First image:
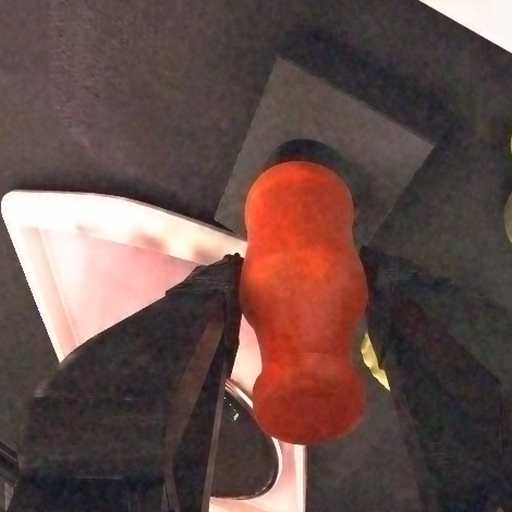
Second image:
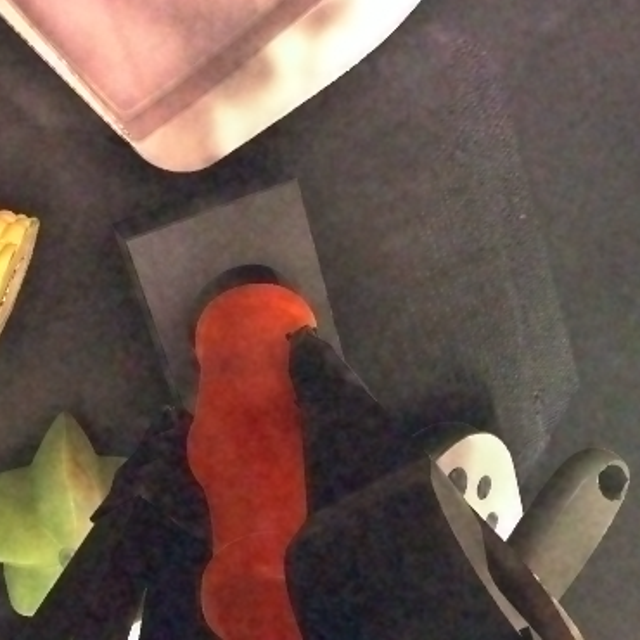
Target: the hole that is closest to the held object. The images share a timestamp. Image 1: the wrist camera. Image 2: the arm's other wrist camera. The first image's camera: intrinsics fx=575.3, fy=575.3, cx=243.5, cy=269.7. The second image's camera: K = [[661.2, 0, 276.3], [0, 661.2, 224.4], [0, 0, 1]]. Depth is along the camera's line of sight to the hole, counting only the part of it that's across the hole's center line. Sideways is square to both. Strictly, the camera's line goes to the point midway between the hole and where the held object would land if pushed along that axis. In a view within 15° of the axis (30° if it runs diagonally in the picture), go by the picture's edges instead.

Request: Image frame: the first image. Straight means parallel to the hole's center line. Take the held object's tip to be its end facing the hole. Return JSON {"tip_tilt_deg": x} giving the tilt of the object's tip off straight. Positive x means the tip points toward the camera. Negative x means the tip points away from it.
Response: {"tip_tilt_deg": -13}
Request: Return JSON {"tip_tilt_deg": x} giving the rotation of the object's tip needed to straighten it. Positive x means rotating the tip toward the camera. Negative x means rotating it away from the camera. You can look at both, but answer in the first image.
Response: {"tip_tilt_deg": 13}
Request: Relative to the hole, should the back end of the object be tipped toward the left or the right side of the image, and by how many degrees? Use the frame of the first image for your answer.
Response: Toward the left side, 20 degrees
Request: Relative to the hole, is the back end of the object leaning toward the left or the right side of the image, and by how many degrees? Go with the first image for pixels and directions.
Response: Toward the right side, 20 degrees
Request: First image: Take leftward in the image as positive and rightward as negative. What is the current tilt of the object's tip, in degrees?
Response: 20°
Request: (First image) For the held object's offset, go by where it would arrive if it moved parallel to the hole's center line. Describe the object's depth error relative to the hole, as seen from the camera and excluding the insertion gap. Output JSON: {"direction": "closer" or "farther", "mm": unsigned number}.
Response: {"direction": "farther", "mm": 0.7}
